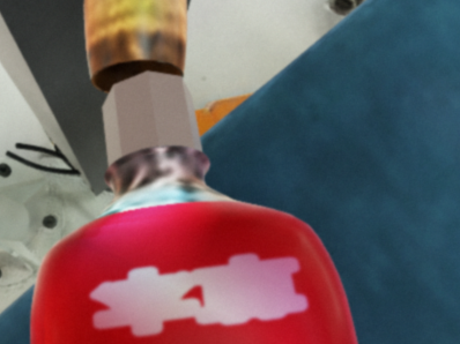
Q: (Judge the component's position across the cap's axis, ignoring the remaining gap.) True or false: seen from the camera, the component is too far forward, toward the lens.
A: True

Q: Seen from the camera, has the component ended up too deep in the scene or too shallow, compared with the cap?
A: Too shallow

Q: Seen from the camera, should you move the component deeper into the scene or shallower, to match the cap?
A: Deeper

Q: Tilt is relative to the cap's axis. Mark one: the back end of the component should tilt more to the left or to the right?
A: left

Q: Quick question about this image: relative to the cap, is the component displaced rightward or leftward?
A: It's displaced rightward.

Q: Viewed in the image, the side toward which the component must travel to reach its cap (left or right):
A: Left

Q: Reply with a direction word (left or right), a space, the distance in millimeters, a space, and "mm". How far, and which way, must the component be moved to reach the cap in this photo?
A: left 3 mm

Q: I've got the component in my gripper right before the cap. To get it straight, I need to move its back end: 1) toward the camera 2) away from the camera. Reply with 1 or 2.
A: 2

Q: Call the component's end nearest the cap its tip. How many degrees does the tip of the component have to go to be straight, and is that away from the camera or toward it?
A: 17°, toward the camera
